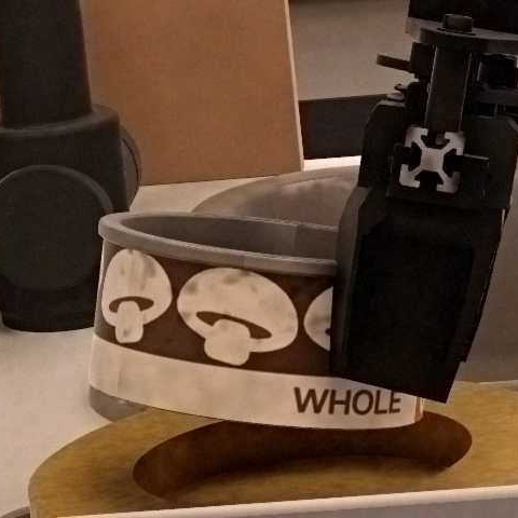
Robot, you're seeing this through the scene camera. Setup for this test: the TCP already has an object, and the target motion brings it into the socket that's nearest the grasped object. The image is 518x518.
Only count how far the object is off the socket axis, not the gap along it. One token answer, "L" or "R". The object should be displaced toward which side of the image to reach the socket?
R
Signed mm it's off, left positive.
7.8 mm
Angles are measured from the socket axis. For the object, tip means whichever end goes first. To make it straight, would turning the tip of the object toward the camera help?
No
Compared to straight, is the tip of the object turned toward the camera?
Yes
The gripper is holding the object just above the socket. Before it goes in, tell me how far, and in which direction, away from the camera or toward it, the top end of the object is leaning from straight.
7.3 degrees, away from the camera
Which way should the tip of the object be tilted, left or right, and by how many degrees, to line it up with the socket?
Right, 12.2 degrees
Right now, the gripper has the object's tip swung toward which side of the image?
Left
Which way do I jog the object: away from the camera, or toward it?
away
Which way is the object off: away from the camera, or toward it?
toward
